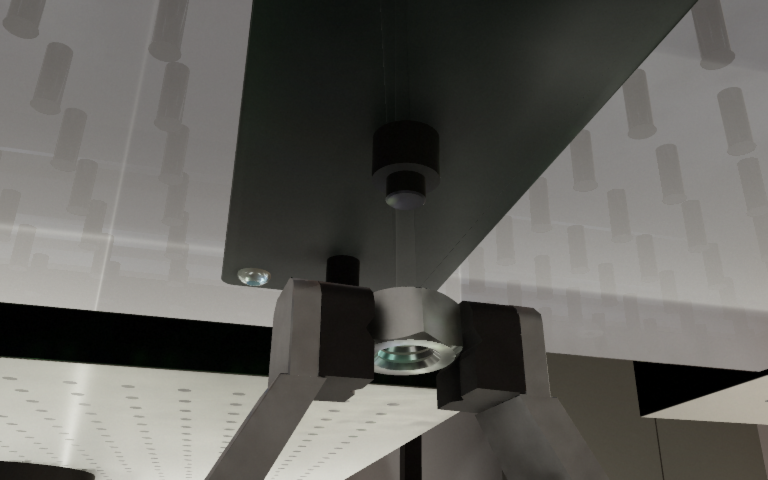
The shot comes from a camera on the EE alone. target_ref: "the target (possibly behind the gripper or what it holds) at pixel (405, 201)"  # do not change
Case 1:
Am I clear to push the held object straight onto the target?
No. Tilt the held object's back end 3° to the left and 5° further from the camera, pivoting on its leading end. Move the held object 1 mm further from the camera. Then push it straight on.

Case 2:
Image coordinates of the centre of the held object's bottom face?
(403, 307)

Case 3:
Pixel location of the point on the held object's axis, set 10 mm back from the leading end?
(405, 357)

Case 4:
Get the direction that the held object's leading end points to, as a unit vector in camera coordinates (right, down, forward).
[-0.03, -0.86, 0.50]

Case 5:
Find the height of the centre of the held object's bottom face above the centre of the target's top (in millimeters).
23 mm

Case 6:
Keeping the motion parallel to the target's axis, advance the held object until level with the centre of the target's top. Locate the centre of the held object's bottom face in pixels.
(404, 199)

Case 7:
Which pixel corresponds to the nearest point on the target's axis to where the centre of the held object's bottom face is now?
(405, 309)

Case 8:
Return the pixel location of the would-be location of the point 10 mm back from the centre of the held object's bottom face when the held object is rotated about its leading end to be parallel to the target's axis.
(403, 359)

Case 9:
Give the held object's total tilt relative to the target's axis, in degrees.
6°
